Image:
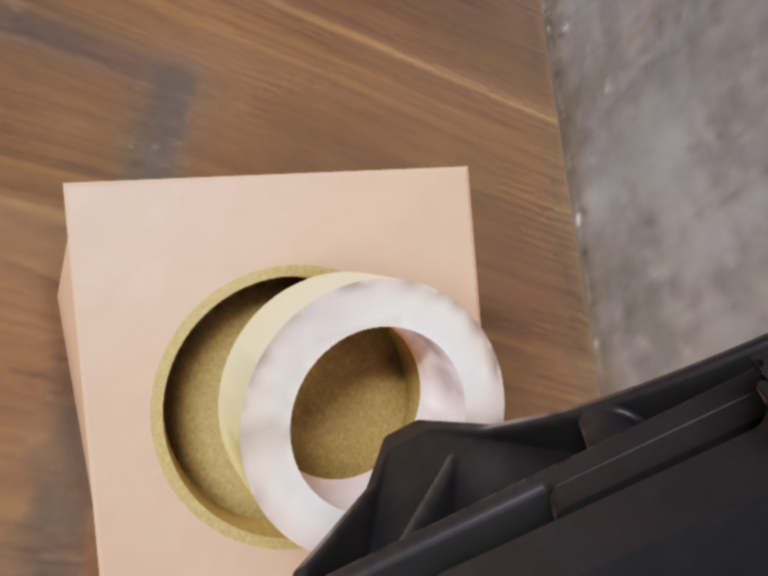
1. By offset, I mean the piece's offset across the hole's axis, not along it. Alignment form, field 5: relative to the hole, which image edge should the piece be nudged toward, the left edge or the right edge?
Left edge
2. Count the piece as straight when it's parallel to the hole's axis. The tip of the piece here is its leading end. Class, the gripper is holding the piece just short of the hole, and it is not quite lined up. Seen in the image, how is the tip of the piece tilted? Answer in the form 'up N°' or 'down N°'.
up 5°
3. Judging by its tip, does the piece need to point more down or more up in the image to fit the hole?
down
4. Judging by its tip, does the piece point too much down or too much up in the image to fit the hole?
up
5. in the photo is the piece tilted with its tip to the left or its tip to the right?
left
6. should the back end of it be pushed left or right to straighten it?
left
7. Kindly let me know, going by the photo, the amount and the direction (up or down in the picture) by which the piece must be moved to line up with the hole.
Down, 3.1 mm
